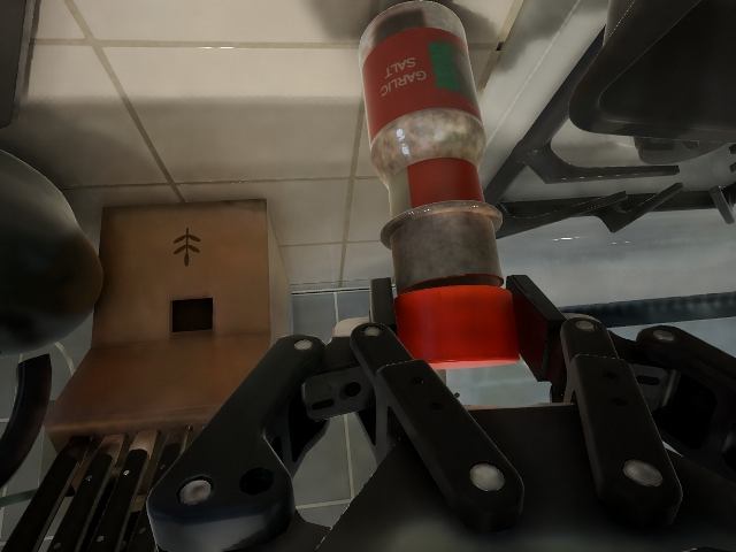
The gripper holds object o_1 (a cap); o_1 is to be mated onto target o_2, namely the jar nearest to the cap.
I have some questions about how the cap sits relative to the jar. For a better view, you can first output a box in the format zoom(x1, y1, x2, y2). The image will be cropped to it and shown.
zoom(360, 200, 560, 400)
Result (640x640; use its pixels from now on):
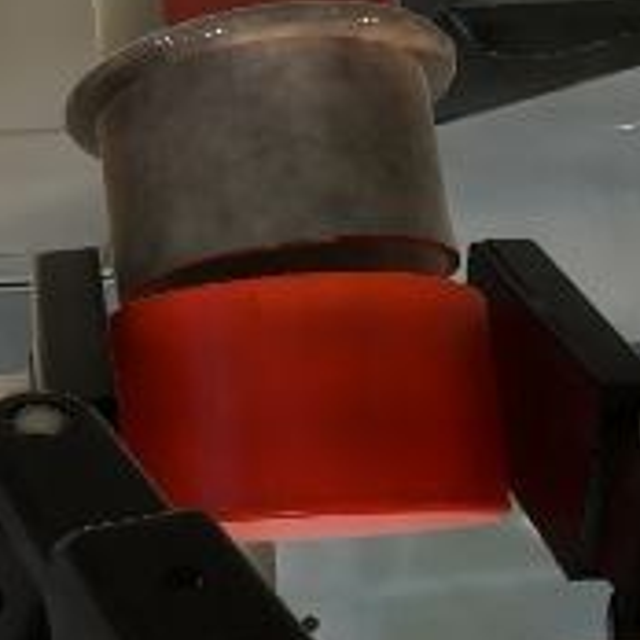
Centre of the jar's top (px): (287, 289)
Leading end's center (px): (287, 316)
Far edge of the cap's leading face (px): (293, 349)
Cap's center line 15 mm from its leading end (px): (299, 450)
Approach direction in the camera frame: [-0.10, -0.95, 0.30]
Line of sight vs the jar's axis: 75.3°
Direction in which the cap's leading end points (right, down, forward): [-0.04, -0.97, 0.26]
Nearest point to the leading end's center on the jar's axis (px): (291, 310)
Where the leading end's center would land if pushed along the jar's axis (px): (283, 295)
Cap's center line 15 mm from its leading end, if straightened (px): (308, 449)
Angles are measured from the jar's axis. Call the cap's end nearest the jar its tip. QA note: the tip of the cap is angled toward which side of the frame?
Right
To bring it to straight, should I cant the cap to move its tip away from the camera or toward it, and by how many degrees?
Tip away from the camera, 2.3°
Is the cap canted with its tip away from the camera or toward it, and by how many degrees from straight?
Tip toward the camera, 2.3°
